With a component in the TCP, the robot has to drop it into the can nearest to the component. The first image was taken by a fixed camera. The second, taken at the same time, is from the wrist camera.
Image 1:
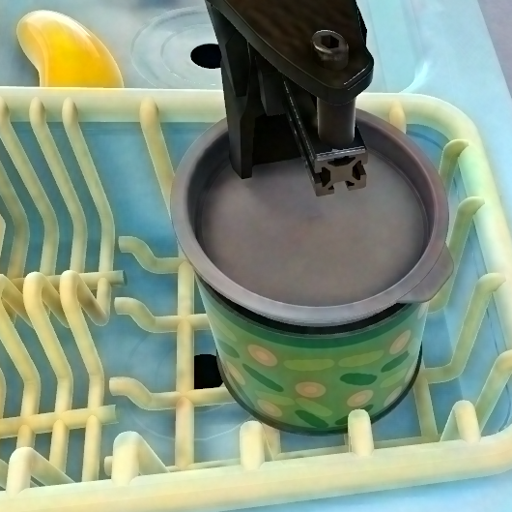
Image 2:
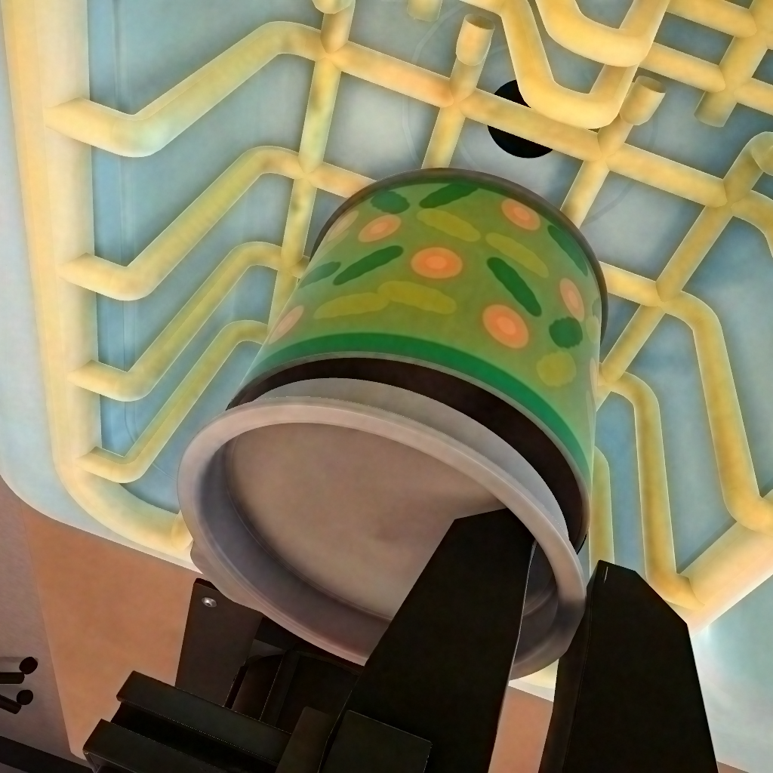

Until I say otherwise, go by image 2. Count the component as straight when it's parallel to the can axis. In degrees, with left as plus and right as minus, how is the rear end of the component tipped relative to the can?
+5.2°
